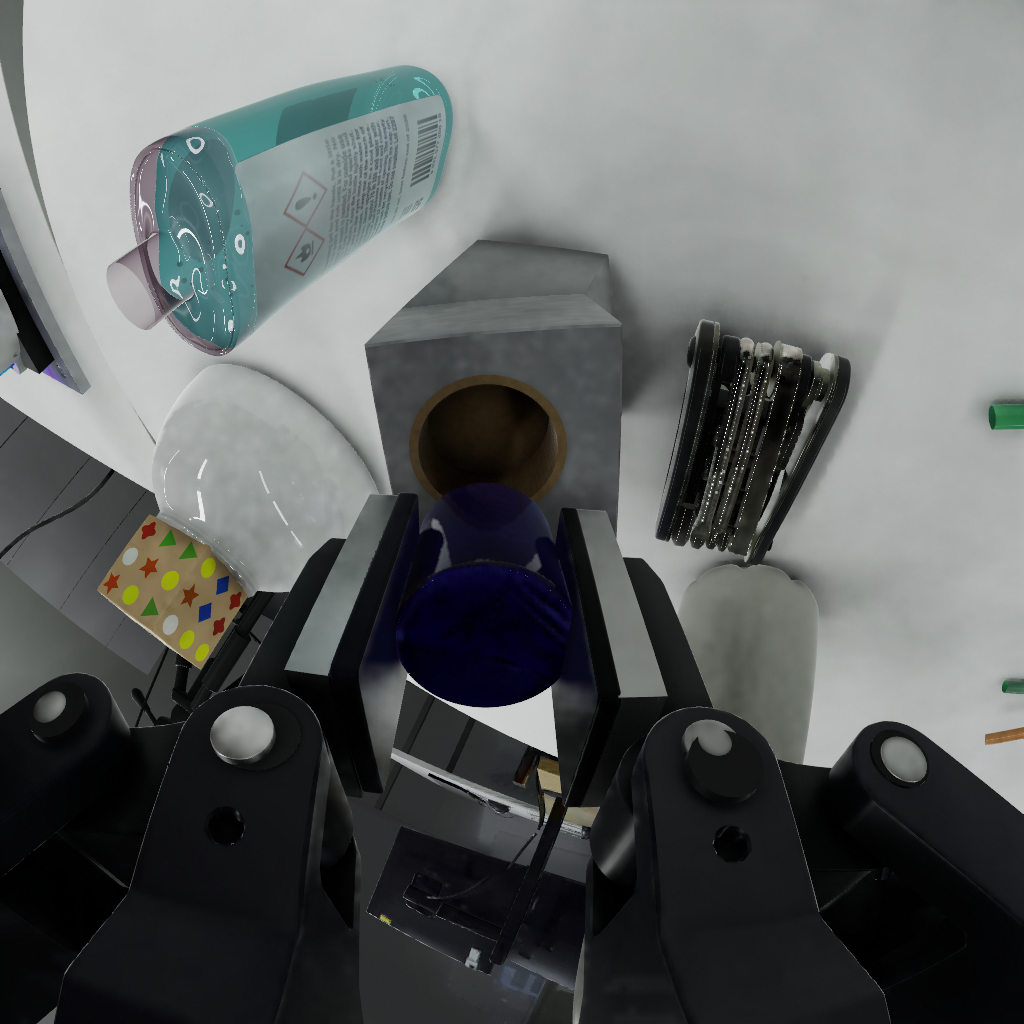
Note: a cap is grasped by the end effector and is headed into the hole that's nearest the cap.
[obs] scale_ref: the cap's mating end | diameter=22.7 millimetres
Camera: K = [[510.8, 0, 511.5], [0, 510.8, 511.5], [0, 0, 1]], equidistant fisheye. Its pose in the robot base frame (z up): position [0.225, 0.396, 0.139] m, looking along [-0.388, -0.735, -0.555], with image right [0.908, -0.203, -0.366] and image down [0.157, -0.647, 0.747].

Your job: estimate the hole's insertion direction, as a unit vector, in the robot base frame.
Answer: [-0.45, -0.28, -0.85]

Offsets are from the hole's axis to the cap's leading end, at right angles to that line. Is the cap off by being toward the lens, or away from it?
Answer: Away from the lens, 9 mm.

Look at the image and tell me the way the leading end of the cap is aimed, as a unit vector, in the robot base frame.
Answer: [-0.46, -0.40, -0.79]

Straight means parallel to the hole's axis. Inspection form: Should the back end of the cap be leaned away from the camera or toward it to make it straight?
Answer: The back end should be leaned 8° away from the camera.

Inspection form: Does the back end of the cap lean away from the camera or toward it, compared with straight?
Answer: The back end leans 8° toward the camera.

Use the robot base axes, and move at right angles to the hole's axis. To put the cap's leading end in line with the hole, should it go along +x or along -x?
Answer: +x
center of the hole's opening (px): (487, 451)
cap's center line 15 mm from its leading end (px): (485, 592)
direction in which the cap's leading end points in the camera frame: [-0.05, -0.41, 0.91]
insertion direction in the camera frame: [-0.04, -0.53, 0.85]
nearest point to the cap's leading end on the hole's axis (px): (487, 497)
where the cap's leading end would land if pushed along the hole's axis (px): (485, 492)
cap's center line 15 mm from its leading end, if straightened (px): (484, 604)
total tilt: 8°
